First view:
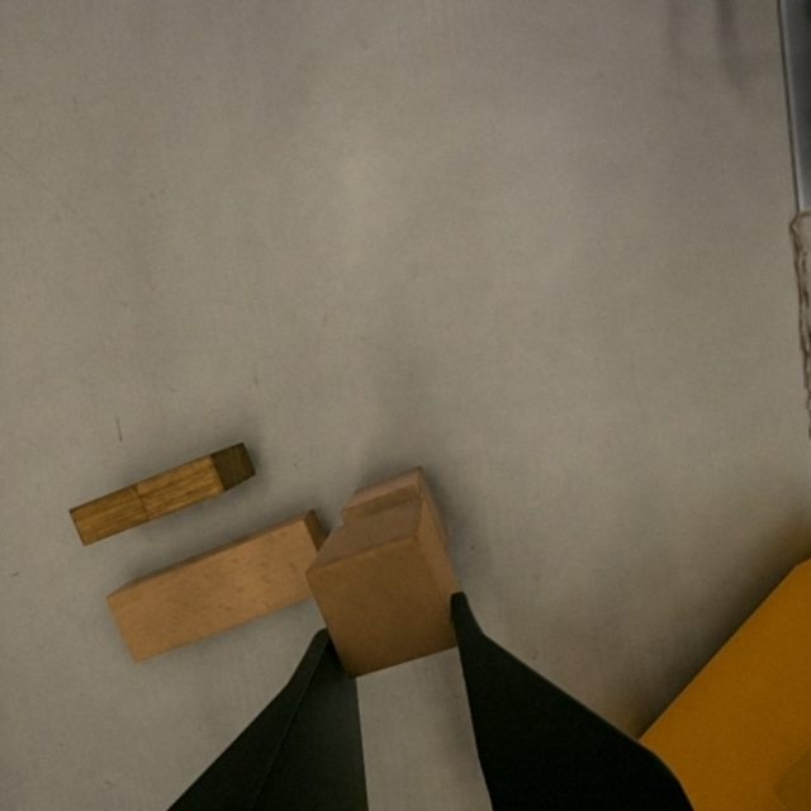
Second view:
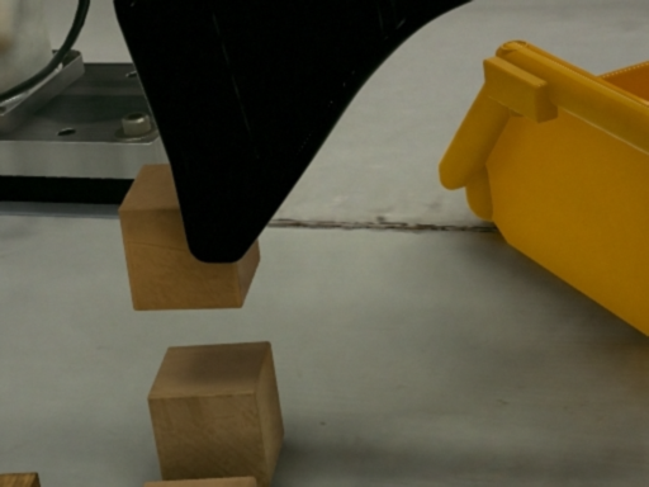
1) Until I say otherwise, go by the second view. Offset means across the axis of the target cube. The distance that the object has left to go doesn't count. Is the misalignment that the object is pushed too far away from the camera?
Yes
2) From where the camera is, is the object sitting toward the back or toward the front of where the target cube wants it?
back
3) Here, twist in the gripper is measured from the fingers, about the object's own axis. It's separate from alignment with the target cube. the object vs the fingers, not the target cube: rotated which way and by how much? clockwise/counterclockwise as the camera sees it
counterclockwise, 3°
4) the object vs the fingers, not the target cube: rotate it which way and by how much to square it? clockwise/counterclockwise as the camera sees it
clockwise, 3°
